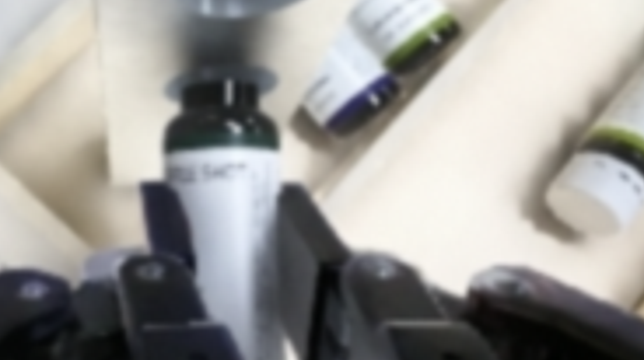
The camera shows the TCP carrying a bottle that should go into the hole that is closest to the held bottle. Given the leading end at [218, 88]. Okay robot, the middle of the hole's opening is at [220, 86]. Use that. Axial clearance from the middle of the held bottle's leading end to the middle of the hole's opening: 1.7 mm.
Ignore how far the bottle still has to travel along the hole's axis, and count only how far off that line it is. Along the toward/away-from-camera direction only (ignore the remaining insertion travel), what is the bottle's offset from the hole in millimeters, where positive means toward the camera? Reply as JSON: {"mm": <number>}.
{"mm": 3.4}

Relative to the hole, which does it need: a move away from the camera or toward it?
away

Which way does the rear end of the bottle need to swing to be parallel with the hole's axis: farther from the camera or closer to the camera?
Closer

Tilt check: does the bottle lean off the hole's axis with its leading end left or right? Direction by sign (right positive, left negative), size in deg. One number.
3

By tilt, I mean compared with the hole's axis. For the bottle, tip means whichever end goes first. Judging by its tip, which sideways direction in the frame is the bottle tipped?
Right
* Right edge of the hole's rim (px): [279, 80]
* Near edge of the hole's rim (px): [218, 65]
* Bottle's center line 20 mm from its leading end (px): [221, 185]
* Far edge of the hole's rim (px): [222, 106]
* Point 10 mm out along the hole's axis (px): [224, 131]
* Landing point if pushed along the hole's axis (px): [218, 81]
